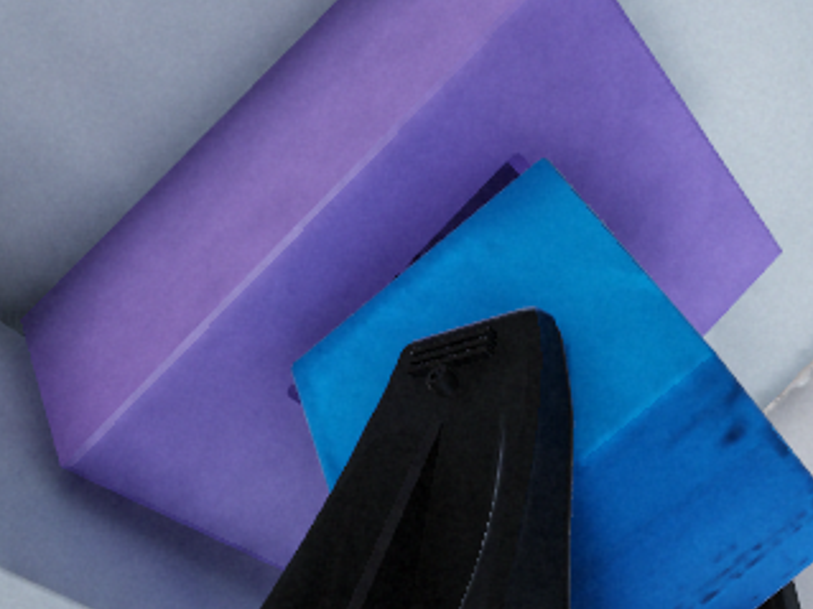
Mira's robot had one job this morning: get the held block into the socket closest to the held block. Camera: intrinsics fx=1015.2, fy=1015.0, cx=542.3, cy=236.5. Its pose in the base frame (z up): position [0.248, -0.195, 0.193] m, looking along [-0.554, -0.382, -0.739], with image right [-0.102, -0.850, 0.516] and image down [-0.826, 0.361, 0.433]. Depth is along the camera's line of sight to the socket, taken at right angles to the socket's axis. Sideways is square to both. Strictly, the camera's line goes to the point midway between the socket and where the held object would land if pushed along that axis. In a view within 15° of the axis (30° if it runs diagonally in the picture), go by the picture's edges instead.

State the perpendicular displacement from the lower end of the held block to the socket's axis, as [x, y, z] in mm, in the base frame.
[-6.5, -1.3, 0.0]
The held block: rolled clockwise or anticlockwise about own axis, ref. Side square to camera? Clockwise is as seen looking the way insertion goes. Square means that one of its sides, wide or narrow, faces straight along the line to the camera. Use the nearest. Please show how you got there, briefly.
Across its leading end, its midline runs from (386, 440) to (620, 248)
Square to the camera, that would run from (370, 424) to (631, 266)
So it's rolled about 11° anticlockwise
=> Anticlockwise
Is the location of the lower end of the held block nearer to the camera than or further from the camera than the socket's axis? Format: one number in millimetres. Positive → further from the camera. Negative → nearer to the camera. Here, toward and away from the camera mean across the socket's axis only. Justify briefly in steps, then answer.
Leading end at (502, 344), socket at (492, 348)
Gap along the axis ≈ 7.5 mm
Pushed straight in, it lands at (480, 321)
Its miss has a component of 27.8 px nearer to the camera
Scale that way ≈ 4.35 px/mm
Offset = 27.8 / 4.35 = 6.4 mm
=> -6.4
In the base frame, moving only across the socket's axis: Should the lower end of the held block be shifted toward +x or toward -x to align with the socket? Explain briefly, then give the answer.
Move to the right ≈ -1.7 mm, along [0.43, -0.90, 0.00]
Move further from the camera ≈ 6.4 mm, along [-0.90, -0.43, 0.00]
x: -1.7 × 0.43 + 6.4 × -0.9 = -6.5 mm
=> -x
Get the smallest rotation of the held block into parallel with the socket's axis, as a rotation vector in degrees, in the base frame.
[9, 2, 0]
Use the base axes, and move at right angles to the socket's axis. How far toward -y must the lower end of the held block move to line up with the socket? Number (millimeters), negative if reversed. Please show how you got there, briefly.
Move to the right ≈ -1.7 mm, along [0.43, -0.90, 0.00]
Move further from the camera ≈ 6.4 mm, along [-0.90, -0.43, 0.00]
y: -1.7 × -0.9 + 6.4 × -0.43 = -1.2 mm
=> 1.2
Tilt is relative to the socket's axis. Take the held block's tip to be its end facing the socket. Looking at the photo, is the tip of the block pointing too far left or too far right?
It's pointing too far right.
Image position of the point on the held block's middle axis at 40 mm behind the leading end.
(613, 529)
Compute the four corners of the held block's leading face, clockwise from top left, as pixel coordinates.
(285, 364), (542, 151), (684, 328), (470, 503)
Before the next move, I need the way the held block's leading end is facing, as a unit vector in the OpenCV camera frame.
[-0.38, -0.51, 0.77]
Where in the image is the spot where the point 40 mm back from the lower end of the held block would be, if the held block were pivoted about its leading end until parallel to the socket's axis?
(653, 503)
